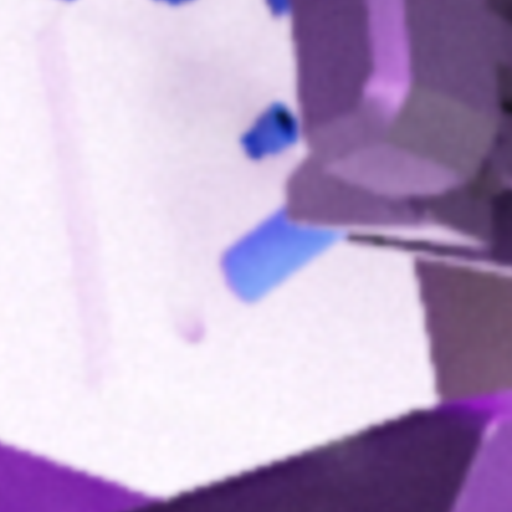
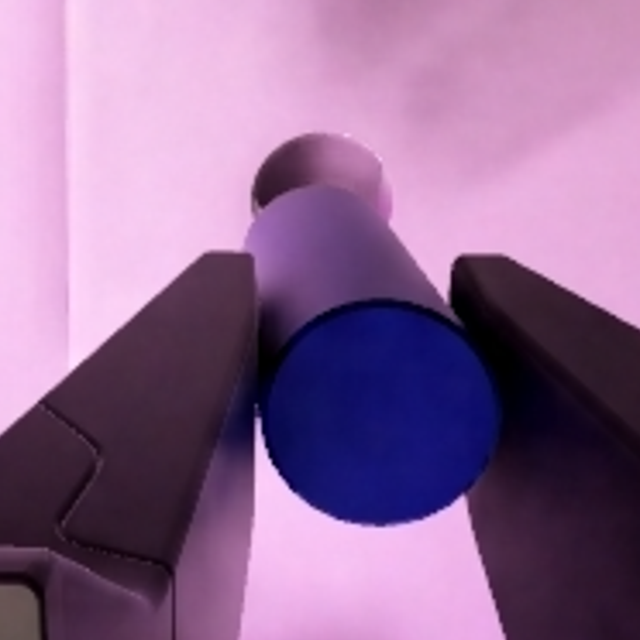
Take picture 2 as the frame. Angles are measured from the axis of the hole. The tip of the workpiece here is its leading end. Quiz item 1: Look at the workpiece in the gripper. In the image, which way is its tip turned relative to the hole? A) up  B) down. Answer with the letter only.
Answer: B

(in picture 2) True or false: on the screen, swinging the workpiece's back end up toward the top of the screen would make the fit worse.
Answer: True

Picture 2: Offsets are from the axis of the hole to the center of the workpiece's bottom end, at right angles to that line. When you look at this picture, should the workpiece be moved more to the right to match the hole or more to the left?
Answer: right

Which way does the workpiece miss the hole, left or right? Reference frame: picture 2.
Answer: left

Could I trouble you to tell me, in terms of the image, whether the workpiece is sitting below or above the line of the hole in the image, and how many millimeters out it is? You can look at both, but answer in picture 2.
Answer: Below, 1.1 mm

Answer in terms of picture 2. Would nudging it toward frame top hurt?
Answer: No

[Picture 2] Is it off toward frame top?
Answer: No
